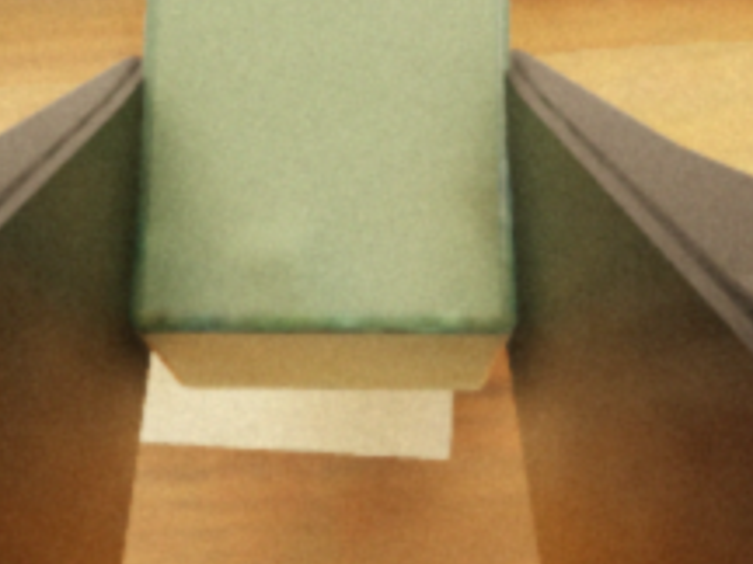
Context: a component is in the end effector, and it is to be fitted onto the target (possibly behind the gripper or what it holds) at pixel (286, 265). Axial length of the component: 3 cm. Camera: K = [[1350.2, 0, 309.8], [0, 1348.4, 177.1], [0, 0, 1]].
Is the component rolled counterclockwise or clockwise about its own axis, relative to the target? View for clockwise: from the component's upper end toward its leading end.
Counterclockwise
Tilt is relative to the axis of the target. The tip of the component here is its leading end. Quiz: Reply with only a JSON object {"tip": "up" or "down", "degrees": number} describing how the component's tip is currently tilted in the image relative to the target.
{"tip": "down", "degrees": 7}
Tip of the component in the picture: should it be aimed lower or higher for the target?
higher
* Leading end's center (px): [332, 243]
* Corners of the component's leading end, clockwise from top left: [189, 103], [479, 104], [485, 393], [177, 390]
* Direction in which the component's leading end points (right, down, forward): [0.03, 0.29, 0.96]
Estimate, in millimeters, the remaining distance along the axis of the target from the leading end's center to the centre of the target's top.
Unclear from nearly end-on: probably 17 to 35 mm. A look from the side would help.
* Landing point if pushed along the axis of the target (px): [333, 275]
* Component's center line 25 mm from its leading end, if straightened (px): [330, 203]
